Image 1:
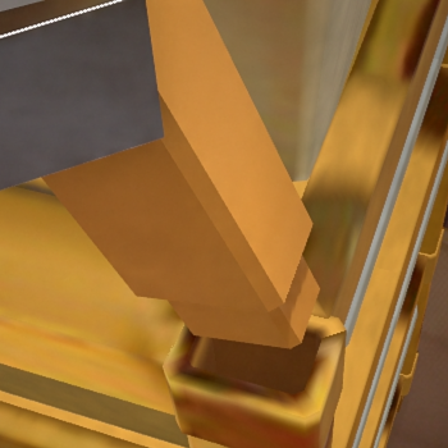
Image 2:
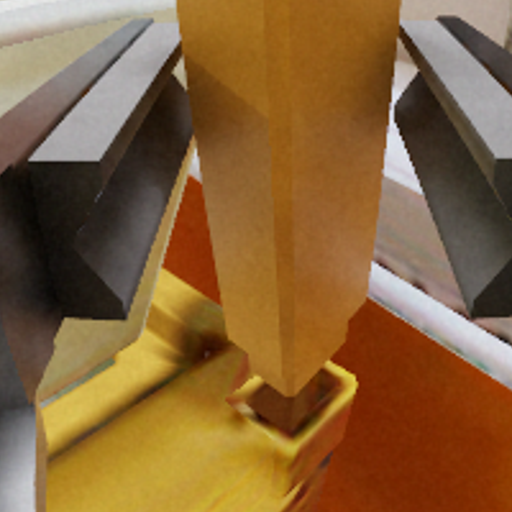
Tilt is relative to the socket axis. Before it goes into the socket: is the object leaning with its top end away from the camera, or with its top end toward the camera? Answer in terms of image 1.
away

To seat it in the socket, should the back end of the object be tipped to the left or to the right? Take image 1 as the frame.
right

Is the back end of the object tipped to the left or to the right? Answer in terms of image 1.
left
